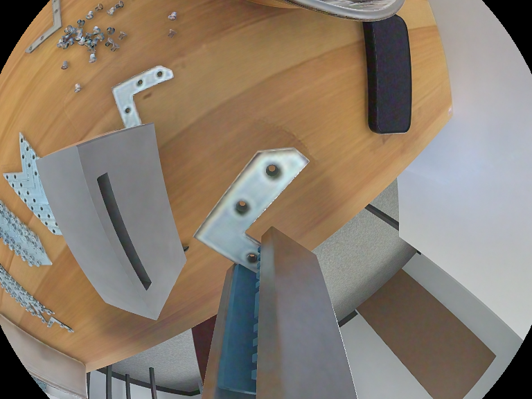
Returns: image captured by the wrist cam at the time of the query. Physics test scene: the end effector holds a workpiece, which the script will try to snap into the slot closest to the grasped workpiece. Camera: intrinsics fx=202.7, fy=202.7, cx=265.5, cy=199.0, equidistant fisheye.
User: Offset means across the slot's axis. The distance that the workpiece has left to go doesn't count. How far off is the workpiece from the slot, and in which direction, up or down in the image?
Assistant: 4.4 mm up
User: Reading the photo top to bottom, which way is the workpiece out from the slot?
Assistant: Toward the top
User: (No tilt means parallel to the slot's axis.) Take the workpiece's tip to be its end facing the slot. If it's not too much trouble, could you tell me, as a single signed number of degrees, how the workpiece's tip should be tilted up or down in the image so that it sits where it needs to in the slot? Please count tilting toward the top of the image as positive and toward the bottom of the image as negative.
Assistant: +5°
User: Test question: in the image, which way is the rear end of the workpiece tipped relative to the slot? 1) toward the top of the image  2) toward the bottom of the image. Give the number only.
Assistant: 1
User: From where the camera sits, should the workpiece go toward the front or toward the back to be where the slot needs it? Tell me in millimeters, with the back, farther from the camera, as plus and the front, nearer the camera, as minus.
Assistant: -6.8 mm
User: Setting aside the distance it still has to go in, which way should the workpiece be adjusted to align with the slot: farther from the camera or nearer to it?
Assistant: Nearer
